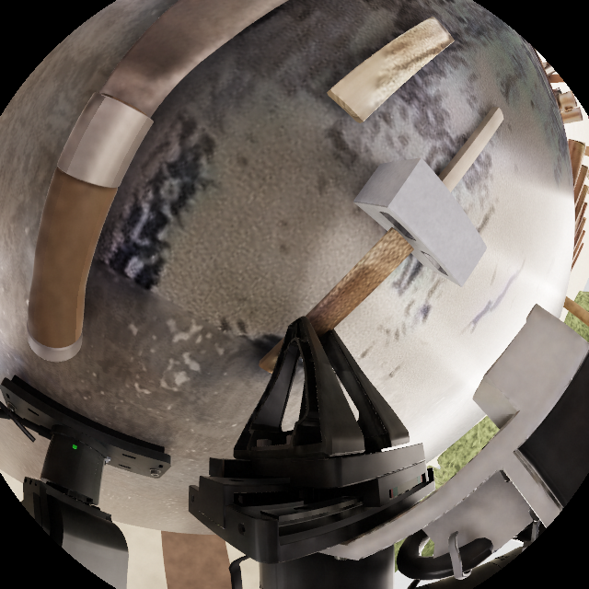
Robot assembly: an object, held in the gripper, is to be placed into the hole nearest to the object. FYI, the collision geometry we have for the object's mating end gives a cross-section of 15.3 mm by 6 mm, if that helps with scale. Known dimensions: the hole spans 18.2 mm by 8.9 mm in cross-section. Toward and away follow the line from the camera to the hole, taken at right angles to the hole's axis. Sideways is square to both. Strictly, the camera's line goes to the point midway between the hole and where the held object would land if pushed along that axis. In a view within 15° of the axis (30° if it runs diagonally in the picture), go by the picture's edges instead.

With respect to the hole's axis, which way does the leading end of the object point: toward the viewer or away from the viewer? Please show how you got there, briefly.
If it were straight, the object would be seen about 79° from end-on
It's seen about 89° from end-on
Its rear end leans 89 - 79 = 10° away from the viewer, so its leading end points toward the viewer
Answer: Toward

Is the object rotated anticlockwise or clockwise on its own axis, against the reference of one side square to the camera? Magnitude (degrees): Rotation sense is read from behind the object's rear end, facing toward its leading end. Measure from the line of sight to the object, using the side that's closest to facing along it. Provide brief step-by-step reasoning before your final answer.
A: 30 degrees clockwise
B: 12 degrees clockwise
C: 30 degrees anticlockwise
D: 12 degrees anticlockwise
Across its leading end, its midline runs from (393, 227) to (413, 247)
Square to the camera, that would run from (392, 226) to (415, 249)
So it's rolled about 30° clockwise
Answer: A

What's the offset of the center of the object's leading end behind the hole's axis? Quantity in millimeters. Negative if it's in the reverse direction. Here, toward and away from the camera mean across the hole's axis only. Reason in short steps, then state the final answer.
Leading end at (403, 238), hole at (398, 226)
Gap along the axis ≈ 2.3 mm
Pushed straight in, it lands at (406, 234)
Its miss has a component of 2.0 px away from the viewer
Scale that way ≈ 0.43 px/mm
Offset = 2.0 / 0.43 = 4.7 mm
Answer: 4.7

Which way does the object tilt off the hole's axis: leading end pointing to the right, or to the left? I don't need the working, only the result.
Right

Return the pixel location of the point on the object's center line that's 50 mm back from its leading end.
(335, 307)

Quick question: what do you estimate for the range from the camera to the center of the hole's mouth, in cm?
11.2 cm

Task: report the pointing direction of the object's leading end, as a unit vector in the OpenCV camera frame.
[0.60, -0.67, -0.45]

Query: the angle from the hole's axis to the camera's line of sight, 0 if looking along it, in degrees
78 degrees

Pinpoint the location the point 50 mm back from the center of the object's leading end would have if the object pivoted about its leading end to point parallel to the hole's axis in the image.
(341, 320)

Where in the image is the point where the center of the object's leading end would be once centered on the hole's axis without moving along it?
(396, 230)
